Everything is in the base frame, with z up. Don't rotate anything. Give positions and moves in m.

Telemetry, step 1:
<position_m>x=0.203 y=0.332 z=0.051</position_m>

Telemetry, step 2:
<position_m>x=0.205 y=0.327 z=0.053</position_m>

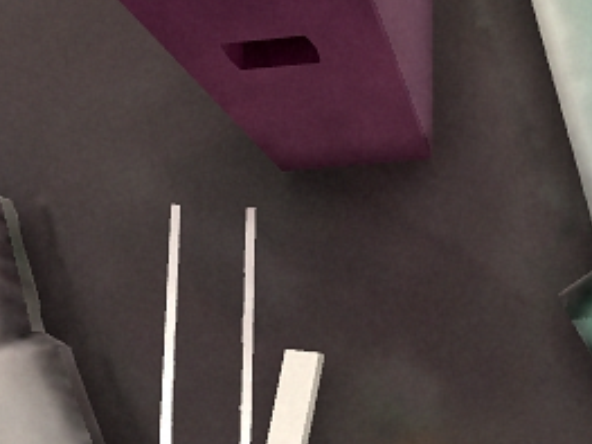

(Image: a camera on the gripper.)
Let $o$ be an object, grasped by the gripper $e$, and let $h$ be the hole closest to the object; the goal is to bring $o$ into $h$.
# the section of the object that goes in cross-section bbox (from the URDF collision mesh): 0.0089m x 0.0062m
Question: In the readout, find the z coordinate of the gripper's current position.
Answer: 0.053 m
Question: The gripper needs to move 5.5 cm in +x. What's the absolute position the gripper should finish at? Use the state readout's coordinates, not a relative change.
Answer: x=0.260 y=0.327 z=0.053
